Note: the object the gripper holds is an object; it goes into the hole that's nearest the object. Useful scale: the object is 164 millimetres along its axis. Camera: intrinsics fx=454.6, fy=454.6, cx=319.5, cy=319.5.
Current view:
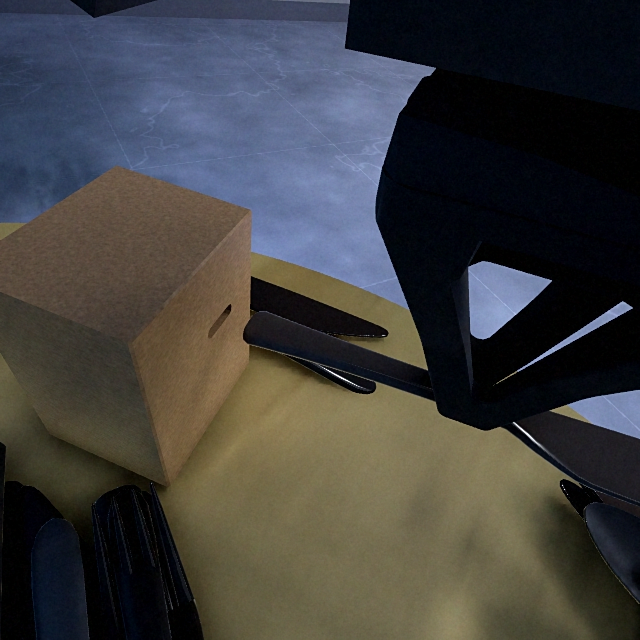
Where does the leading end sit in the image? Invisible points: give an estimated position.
(249, 324)
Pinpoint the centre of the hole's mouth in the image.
(220, 321)
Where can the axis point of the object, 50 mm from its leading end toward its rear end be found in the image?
(403, 377)
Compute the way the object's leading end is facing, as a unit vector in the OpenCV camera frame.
[-0.93, -0.31, 0.19]
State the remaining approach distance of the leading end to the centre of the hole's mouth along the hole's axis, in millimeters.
8.6 mm
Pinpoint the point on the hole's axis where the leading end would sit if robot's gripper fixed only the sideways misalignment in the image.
(245, 330)
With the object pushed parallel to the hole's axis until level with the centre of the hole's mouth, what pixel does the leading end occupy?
(224, 315)
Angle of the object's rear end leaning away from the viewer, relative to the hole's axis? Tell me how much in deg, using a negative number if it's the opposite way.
-2
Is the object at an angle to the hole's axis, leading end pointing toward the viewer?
no
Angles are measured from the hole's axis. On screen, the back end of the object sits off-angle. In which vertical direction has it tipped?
Up
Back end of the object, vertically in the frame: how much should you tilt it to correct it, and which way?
2°, down
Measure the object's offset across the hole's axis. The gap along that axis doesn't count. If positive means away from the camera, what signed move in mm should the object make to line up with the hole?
-2.0 mm
